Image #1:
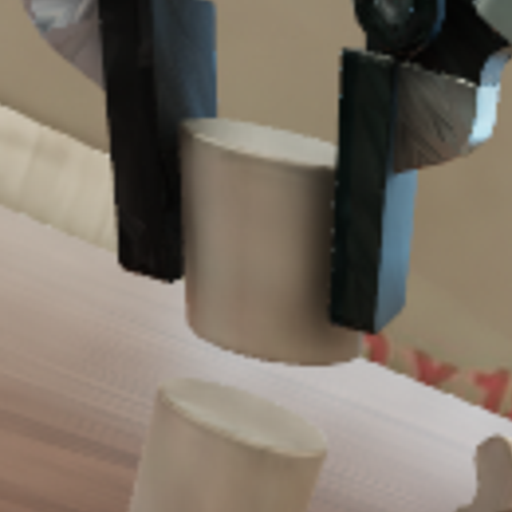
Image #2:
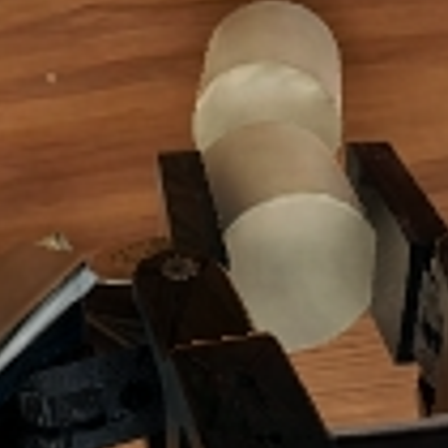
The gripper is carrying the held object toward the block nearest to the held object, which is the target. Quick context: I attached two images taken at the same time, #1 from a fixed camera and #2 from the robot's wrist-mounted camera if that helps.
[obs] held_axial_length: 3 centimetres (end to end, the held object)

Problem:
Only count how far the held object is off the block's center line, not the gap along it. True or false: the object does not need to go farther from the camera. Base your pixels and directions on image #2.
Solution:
True

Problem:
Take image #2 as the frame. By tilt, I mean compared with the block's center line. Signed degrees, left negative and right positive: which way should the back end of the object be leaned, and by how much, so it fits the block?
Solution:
-11°

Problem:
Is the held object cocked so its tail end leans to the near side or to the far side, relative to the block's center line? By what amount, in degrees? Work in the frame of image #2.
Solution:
Near side, 9 degrees

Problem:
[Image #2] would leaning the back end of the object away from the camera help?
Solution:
yes
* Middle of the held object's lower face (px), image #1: [277, 337]
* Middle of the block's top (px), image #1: [247, 413]
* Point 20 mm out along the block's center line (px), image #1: [277, 302]
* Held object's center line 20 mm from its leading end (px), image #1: [279, 212]
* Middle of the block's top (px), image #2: [267, 130]
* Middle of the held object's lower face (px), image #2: [263, 193]
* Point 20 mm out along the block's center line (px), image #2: [263, 189]
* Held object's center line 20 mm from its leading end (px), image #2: [283, 246]
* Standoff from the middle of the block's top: 13 mm
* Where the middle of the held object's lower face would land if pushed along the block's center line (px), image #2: [266, 154]
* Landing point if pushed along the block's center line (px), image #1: [258, 408]
